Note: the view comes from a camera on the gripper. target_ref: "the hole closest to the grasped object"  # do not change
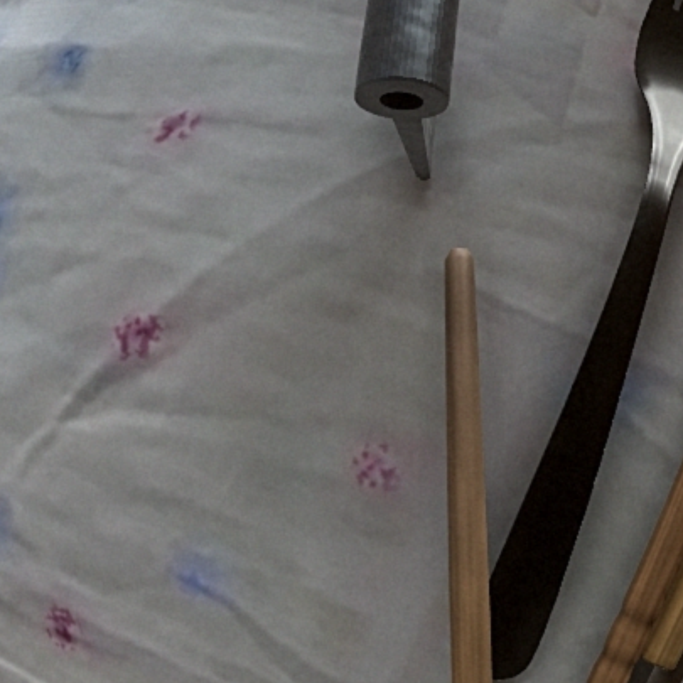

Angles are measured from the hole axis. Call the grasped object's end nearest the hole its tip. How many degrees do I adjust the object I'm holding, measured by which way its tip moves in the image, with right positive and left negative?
6°

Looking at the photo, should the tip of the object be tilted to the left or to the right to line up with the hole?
To the right.

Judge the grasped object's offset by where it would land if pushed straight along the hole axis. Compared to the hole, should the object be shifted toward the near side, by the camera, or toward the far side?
Toward the far side, 3.4 mm.

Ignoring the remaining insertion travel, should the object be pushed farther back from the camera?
Yes.

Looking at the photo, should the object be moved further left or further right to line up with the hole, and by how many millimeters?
Further left, 9.7 mm

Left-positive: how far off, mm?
-9.7 mm
